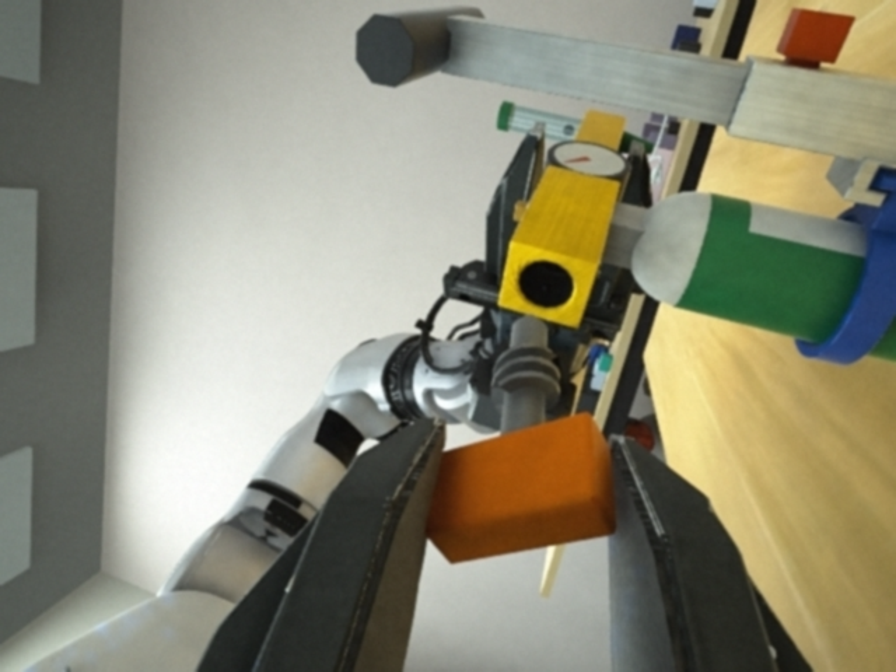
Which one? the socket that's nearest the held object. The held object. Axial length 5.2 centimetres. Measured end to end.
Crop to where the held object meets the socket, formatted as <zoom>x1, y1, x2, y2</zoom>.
<zoom>410, 220, 650, 460</zoom>
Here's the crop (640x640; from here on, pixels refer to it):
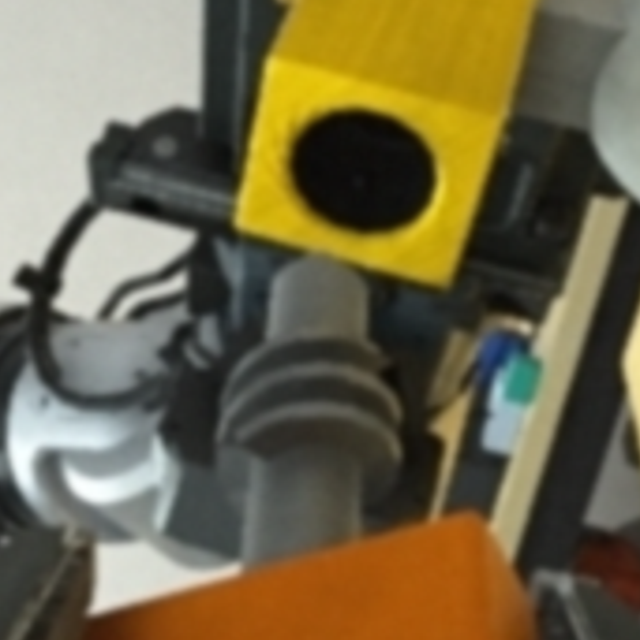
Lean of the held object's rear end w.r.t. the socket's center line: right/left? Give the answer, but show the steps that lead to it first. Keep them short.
Leading end at [321, 262]
30 mm back along its center line: [301, 534]
If it were straight, that would be at [221, 545]
The difference has a component of 70.9 px right
At about 16.09 px/mm, that's 70.9 / 16.09 = 4.4 mm
Its rear end leans asin(4.4 / 30) = 8° that way, so its leading end points left
=> right
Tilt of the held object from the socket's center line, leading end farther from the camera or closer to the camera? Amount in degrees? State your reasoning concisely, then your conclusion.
If it were straight, the held object would be seen about 40° from end-on
It's seen about 35° from end-on
Its rear end leans 40 - 35 = 5° closer to the camera, so its leading end points farther from the camera
=> 5° farther
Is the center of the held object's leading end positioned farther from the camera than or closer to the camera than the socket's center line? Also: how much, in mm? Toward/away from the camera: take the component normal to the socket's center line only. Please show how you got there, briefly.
Leading end at [321, 262], socket at [360, 175]
Gap along the axis ≈ 15.6 mm
Pushed straight in, it lands at [360, 151]
Its miss has a component of 22.9 px closer to the camera
Scale that way ≈ 9.55 px/mm
Offset = 22.9 / 9.55 = 2.4 mm
=> 2.4 mm closer
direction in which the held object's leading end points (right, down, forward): [0.16, -0.59, 0.79]
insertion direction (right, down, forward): [0.31, -0.63, 0.71]
